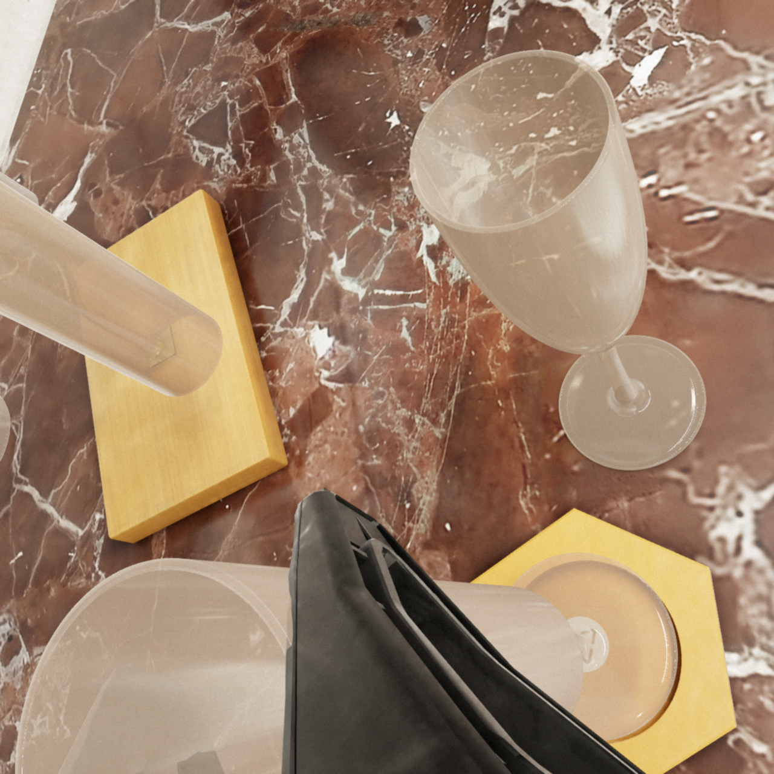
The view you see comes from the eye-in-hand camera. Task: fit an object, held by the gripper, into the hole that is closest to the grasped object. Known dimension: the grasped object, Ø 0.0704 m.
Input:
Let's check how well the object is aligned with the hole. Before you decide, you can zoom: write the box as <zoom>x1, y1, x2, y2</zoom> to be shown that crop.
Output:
<zoom>454, 454, 774, 774</zoom>
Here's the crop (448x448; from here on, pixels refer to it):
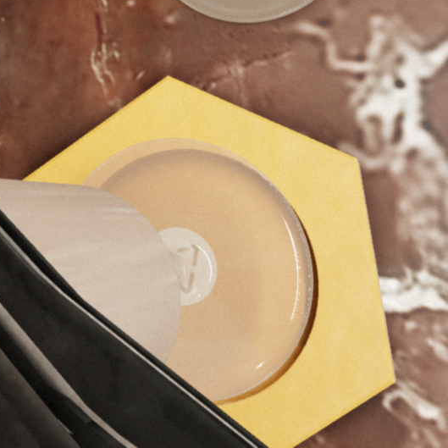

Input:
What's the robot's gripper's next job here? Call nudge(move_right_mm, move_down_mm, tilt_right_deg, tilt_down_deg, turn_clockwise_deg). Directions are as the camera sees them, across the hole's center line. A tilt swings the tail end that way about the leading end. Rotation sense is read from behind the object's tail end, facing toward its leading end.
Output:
nudge(-3.1, 1.0, 1, -5, 0)

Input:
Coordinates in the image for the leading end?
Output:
(180, 265)

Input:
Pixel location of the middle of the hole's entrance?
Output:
(188, 272)

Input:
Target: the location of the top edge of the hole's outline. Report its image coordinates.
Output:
(177, 149)

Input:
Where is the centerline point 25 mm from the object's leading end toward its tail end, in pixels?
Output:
(161, 270)

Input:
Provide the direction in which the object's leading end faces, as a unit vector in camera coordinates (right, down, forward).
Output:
[0.43, 0.25, 0.87]

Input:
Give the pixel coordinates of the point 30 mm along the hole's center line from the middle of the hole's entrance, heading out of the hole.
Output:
(168, 269)

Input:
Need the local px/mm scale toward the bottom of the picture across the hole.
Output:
3.5

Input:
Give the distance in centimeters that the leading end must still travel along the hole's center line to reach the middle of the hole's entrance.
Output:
Can't tell exactly when looking along the axis: probably 0 to 3.6 cm. A side view would help.

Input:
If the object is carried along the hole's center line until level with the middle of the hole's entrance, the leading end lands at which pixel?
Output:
(198, 268)

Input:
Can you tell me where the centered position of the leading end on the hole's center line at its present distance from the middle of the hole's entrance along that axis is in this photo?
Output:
(169, 269)
